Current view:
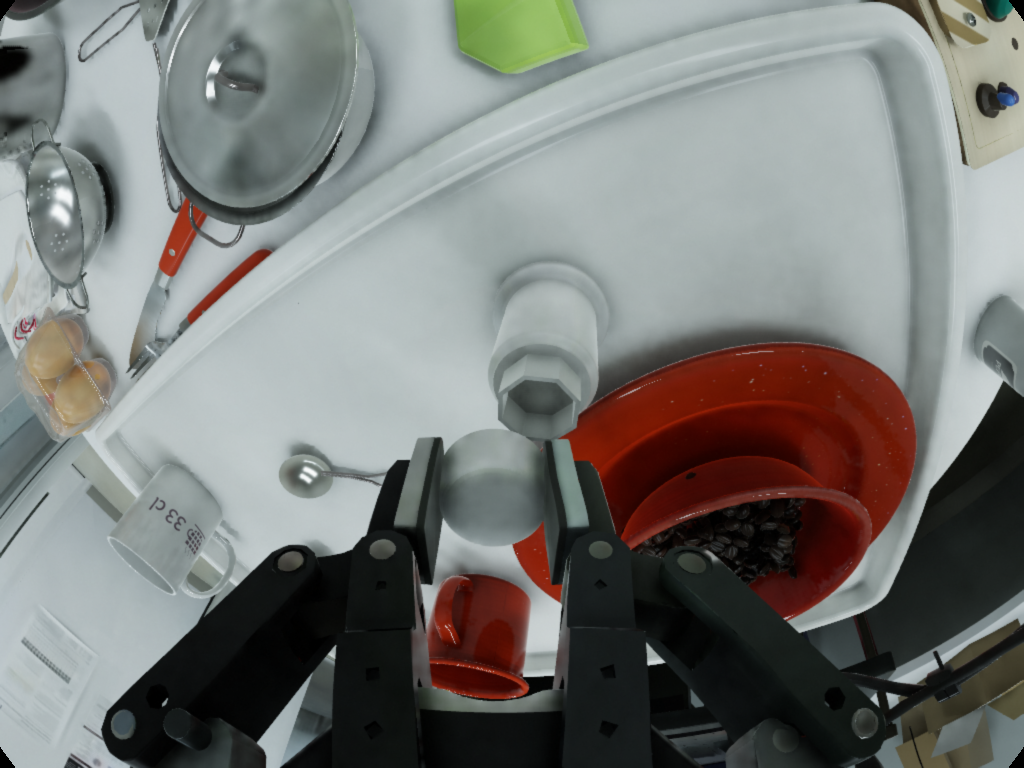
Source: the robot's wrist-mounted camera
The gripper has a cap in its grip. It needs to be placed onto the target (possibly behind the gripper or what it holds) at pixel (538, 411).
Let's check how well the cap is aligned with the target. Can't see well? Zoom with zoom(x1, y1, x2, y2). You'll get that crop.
zoom(380, 320, 640, 580)
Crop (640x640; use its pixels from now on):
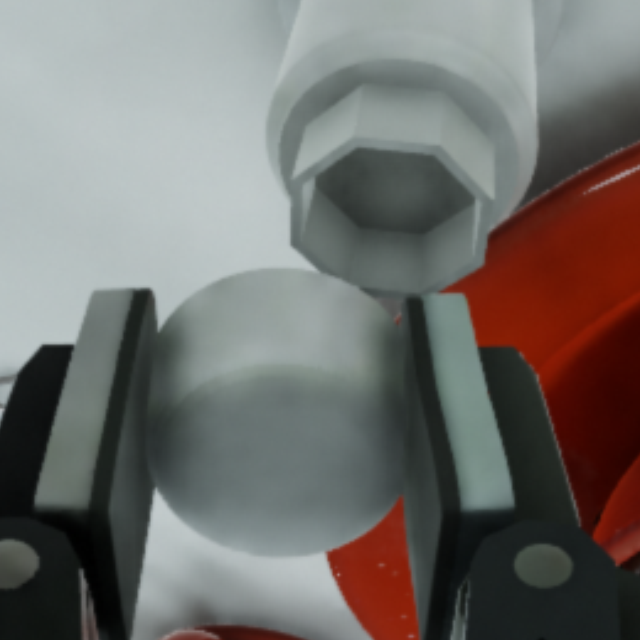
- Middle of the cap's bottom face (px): (280, 386)
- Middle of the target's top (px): (389, 224)
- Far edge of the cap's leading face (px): (267, 489)
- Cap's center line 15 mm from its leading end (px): (280, 462)
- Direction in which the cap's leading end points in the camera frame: [-0.03, -0.36, 0.93]
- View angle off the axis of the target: 38 degrees
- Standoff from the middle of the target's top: 16.9 mm
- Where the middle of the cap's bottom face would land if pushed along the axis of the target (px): (301, 293)
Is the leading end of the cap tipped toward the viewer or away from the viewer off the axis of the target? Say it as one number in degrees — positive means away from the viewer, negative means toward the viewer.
+14
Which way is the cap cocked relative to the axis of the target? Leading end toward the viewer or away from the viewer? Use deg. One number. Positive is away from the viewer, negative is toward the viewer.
+14
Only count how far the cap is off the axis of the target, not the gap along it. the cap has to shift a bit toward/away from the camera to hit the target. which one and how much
toward, 14.0 mm
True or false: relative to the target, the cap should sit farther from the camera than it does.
False
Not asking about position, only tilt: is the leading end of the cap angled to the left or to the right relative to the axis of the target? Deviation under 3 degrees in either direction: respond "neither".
Left
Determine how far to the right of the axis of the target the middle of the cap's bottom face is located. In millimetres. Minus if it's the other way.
-9.3
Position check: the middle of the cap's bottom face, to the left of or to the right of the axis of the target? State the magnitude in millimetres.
Left, 9.3 mm
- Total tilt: 16 degrees
